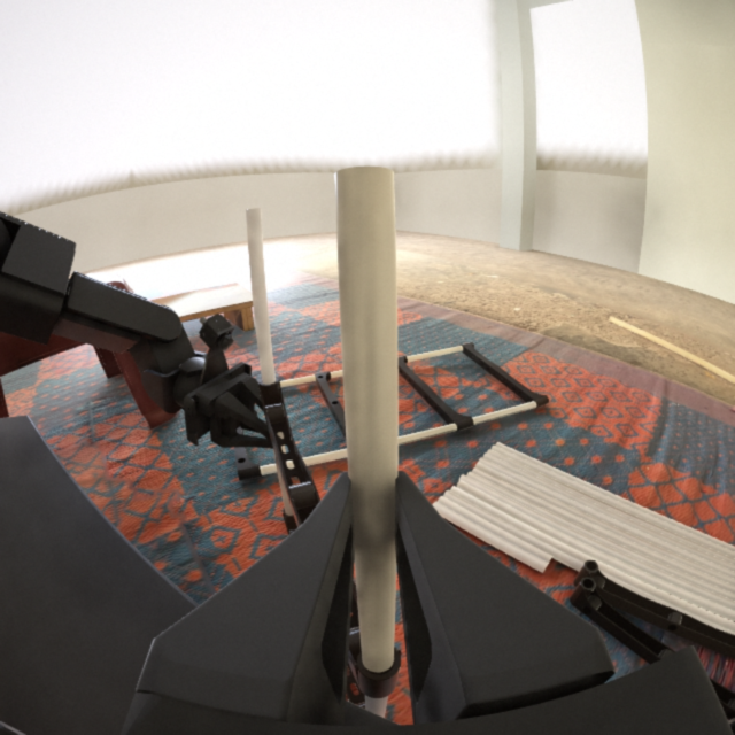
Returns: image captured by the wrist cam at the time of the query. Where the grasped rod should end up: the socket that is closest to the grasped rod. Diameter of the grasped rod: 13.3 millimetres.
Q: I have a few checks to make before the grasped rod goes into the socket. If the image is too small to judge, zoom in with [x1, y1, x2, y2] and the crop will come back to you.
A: [320, 590, 440, 710]
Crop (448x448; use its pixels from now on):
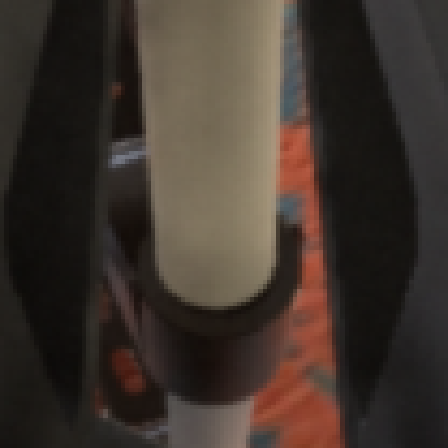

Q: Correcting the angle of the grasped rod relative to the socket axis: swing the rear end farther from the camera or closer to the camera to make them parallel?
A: Closer

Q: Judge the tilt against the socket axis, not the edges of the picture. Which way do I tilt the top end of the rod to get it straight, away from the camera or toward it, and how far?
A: Toward the camera, 9 degrees

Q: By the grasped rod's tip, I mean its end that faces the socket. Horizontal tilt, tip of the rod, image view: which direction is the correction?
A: Left

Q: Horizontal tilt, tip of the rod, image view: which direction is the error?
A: Right

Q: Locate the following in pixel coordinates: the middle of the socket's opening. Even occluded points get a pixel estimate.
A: x=219, y=266

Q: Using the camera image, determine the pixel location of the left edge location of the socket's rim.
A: x=160, y=264

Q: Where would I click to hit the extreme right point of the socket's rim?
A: x=278, y=267

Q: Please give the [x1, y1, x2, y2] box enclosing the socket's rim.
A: [160, 217, 277, 316]

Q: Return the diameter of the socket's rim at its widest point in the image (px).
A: 117

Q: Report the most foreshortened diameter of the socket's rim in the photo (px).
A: 98

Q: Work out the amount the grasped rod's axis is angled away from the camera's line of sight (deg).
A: 29

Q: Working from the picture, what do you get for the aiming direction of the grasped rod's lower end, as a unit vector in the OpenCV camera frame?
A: [0.03, 0.96, 0.28]

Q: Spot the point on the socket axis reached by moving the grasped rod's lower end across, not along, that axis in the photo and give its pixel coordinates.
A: x=219, y=261

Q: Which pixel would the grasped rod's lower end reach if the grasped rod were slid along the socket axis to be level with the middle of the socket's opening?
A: x=215, y=265

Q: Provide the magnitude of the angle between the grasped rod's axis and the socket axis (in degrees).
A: 9
